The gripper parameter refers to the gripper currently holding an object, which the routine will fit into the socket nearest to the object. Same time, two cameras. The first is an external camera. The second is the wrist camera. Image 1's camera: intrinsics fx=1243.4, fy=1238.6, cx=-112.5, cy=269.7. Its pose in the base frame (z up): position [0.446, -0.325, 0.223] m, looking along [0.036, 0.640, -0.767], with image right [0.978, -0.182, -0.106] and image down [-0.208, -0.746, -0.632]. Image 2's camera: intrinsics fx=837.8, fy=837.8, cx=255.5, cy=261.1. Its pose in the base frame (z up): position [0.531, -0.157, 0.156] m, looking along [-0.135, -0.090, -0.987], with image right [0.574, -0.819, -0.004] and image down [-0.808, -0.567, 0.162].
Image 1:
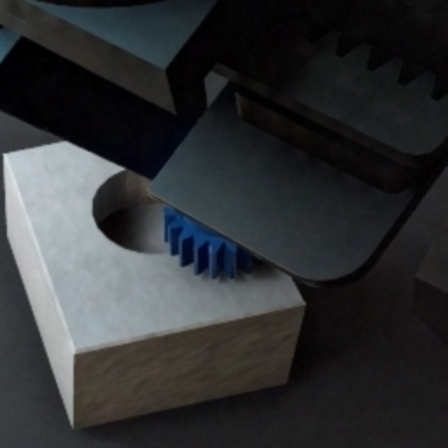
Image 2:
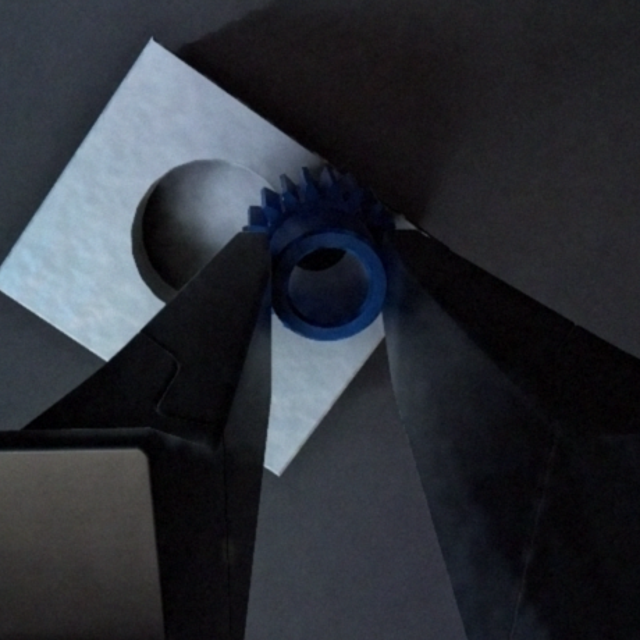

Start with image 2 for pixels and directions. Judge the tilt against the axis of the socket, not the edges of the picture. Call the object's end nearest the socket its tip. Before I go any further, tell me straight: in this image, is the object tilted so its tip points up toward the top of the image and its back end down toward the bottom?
Yes
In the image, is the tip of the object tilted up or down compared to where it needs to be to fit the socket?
up
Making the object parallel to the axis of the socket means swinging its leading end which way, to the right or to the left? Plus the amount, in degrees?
1° right
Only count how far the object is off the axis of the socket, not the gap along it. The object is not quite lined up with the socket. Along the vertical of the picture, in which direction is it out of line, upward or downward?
Upward
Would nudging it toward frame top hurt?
Yes
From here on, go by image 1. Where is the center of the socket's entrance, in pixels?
[152, 208]
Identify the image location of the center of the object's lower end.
[221, 231]
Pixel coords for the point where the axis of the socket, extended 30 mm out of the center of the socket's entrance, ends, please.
[161, 102]
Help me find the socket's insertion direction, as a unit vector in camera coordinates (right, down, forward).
[0.11, 0.63, 0.77]
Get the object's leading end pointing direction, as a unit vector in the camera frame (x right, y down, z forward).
[0.22, 0.51, 0.83]
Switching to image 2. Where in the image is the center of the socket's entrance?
[211, 240]
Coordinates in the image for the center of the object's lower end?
[315, 238]
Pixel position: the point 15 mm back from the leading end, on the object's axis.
[324, 273]
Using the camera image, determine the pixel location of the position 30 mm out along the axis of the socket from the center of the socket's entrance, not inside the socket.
[196, 274]
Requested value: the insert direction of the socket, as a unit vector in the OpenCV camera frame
[0.00, -0.16, 0.99]
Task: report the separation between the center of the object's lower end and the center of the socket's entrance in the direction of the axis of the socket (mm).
3.6
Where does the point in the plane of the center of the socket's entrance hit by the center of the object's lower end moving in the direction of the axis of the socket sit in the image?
[314, 235]
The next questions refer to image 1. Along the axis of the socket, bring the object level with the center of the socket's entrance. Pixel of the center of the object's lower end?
[219, 243]
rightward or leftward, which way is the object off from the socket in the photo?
rightward
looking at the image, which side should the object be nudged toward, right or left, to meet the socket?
left
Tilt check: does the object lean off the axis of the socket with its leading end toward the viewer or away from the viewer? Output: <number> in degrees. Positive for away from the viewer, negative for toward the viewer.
9
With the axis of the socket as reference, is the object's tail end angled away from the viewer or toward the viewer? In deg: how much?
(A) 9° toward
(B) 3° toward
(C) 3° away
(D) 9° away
A
